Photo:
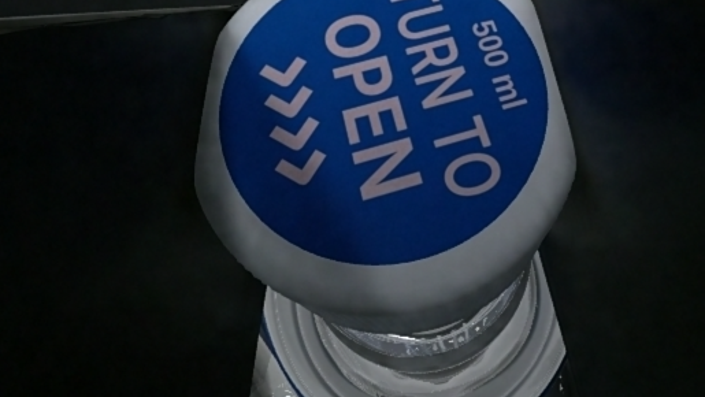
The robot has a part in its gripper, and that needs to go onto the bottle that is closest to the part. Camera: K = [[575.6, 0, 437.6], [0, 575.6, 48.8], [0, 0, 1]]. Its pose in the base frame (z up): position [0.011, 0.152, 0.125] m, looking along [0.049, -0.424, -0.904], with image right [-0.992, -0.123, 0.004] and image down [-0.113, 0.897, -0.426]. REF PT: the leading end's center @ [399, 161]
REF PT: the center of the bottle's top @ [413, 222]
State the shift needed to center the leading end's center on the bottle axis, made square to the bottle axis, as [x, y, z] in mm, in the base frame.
[-1.7, 4.2, 0.0]
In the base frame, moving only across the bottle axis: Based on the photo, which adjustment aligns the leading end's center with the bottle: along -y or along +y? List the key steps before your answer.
Move right ≈ 1.2 mm, along [-0.99, -0.12, 0.00]
Move down in the image ≈ 4.4 mm, along [-0.12, 0.99, 0.00]
y: 1.2 × -0.12 + 4.4 × 0.99 = 4.2 mm
Answer: +y
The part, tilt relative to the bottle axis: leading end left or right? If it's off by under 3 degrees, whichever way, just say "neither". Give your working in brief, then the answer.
Leading end at [399, 161]
10 mm back along its center line: [391, 124]
If it were straight, that would be at [392, 131]
The difference has a component of 1.5 px left
At about 11.86 px/mm, that's 1.5 / 11.86 = 0.1 mm
Its top leans asin(0.1 / 10) = 1° that way, so its leading end points right
Answer: neither
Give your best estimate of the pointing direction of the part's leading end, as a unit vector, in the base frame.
[-0.02, 0.06, -1.00]
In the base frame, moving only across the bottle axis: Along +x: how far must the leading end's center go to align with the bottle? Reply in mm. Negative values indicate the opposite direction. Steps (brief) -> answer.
Move right ≈ 1.2 mm, along [-0.99, -0.12, 0.00]
Move down in the image ≈ 4.4 mm, along [-0.12, 0.99, 0.00]
x: 1.2 × -0.99 + 4.4 × -0.12 = -1.7 mm
Answer: -1.7
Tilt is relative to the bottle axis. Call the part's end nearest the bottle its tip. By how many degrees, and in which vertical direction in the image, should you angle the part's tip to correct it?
3° up
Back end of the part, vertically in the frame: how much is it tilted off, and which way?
3°, up
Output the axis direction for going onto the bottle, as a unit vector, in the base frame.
[0.00, 0.00, -1.00]
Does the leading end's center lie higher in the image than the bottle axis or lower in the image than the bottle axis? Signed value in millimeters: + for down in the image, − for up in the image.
-4.4
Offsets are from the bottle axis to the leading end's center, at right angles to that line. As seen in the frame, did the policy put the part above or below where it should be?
Above
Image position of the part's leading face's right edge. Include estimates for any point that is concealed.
[555, 160]
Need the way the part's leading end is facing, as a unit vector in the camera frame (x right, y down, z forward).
[0.01, 0.48, 0.88]
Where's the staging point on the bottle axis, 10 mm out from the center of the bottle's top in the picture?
[410, 206]
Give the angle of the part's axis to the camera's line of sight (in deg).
18
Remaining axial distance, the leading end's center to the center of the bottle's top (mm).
Unclear when looking along the axis: probably 7 to 18 mm. A look from the side would settle it.
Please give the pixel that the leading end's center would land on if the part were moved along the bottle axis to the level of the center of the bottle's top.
[404, 183]
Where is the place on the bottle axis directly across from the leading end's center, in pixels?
[410, 205]
